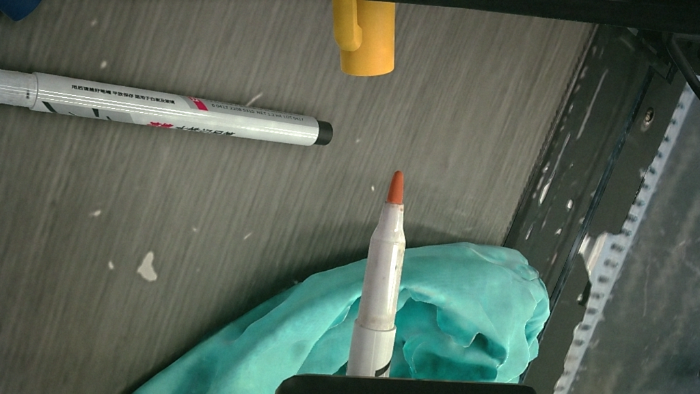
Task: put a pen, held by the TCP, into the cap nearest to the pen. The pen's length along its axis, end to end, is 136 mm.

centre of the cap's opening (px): [367, 69]
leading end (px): [399, 170]
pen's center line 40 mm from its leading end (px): [372, 338]
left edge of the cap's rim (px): [345, 69]
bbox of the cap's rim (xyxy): [345, 64, 389, 75]
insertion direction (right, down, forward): [-0.03, -0.90, -0.43]
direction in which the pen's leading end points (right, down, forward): [0.14, -0.98, -0.14]
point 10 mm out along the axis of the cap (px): [368, 116]
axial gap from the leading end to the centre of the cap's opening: 24.6 mm
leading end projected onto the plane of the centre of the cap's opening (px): [399, 63]
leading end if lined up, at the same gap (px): [369, 179]
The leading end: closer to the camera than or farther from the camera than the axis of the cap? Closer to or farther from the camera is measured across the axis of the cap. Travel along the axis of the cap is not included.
farther
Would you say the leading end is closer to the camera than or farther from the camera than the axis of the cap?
farther
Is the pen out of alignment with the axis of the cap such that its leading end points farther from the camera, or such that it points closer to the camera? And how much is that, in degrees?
farther, 18 degrees
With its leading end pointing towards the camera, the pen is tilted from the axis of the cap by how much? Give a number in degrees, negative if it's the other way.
-18
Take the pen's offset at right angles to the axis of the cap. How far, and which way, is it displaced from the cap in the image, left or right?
6.6 mm right
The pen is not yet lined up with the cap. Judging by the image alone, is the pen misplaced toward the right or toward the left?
Toward the right
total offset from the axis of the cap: 8.3 mm
